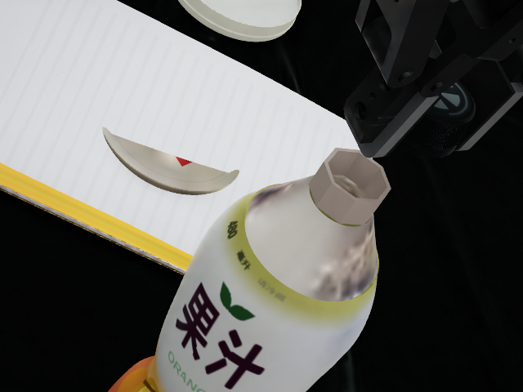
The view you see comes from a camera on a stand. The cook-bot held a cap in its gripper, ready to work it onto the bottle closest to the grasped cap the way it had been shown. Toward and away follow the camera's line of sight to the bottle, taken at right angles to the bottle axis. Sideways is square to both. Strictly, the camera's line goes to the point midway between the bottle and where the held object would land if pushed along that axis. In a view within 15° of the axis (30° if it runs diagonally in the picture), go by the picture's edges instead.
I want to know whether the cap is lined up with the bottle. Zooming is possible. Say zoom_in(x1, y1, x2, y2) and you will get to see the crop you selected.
zoom_in(310, 40, 500, 230)
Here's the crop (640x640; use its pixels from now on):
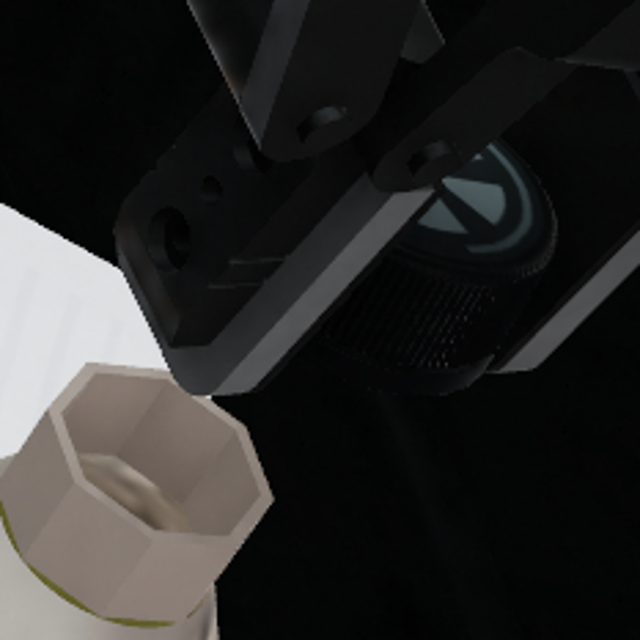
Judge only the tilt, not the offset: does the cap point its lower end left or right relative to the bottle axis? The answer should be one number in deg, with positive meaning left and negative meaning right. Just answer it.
-4
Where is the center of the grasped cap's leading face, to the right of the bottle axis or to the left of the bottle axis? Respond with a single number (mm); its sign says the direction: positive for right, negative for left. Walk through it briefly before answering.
Lower end at (349, 288), bottle at (161, 453)
Gap along the axis ≈ 26.3 mm
Pushed straight on, it lands at (230, 457)
Its miss has a component of 59.3 px right
Scale that way ≈ 9.71 px/mm
Offset = 59.3 / 9.71 = 6.1 mm
=> 6.1
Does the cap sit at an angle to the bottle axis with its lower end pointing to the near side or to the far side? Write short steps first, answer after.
Lower end at (349, 288)
10 mm back along its center line: (392, 215)
If it were straight, that would be at (396, 222)
The difference has a component of 4.0 px to the far side
At about 5.84 px/mm, that's 4.0 / 5.84 = 0.7 mm
Its back end leans asin(0.7 / 10) = 4° that way, so its lower end points to the near side
=> near side
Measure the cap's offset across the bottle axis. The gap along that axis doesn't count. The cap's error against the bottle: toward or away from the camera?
Away
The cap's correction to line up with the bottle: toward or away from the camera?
Toward
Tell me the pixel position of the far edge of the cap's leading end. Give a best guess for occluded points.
(396, 221)
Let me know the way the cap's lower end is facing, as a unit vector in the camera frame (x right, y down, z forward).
[-0.37, 0.71, 0.60]
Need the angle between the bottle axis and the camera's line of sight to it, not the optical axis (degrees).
51 deg
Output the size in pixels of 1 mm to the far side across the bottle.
6.1
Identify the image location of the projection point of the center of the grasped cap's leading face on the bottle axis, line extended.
(278, 283)
